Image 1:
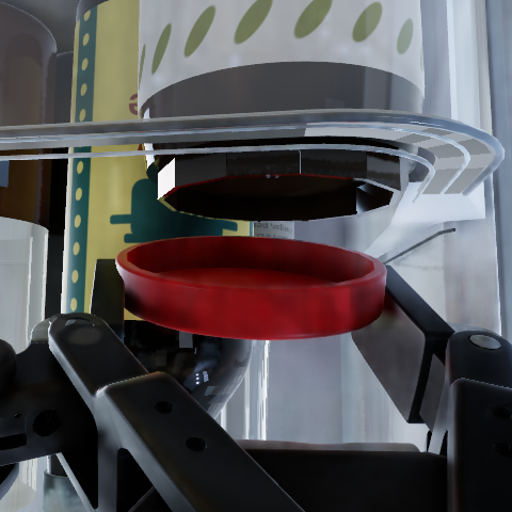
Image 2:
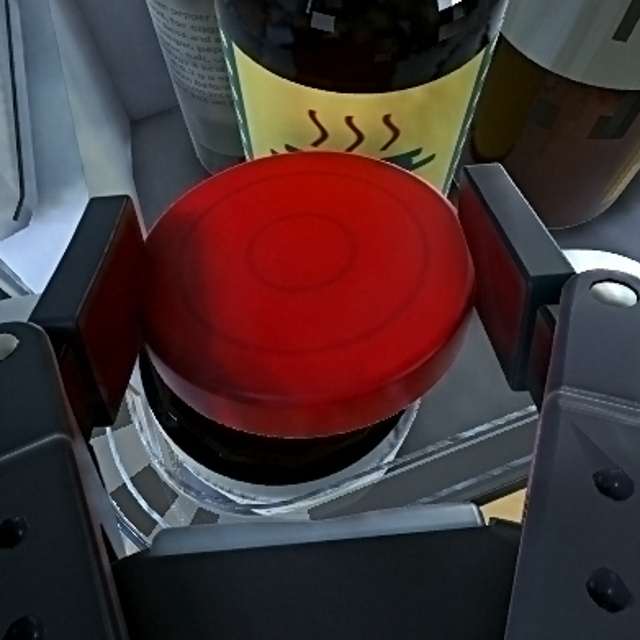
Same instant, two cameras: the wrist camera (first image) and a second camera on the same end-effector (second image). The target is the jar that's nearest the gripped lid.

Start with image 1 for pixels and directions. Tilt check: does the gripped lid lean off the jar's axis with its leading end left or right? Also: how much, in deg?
Right, 1 degree

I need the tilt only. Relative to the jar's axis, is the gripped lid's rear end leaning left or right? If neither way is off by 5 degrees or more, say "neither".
neither

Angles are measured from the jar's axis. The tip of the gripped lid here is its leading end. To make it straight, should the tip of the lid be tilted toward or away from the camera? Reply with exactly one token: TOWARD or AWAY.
AWAY

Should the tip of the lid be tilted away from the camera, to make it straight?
Yes

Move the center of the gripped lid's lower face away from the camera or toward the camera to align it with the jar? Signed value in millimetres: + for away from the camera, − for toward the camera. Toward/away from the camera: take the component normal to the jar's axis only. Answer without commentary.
-0.3
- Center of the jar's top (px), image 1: (275, 203)
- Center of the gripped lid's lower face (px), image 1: (246, 257)
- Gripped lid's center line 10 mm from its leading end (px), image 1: (244, 296)
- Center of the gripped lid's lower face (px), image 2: (306, 289)
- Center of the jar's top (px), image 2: (277, 323)
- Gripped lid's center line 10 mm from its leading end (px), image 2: (301, 254)
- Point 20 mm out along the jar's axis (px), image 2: (270, 287)
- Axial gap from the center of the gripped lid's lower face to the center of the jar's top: 13.5 mm
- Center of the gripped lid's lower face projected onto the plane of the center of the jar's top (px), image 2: (307, 313)
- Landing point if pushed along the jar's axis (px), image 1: (246, 203)

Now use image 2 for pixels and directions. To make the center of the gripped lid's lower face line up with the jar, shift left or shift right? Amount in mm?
Left, 6.7 mm
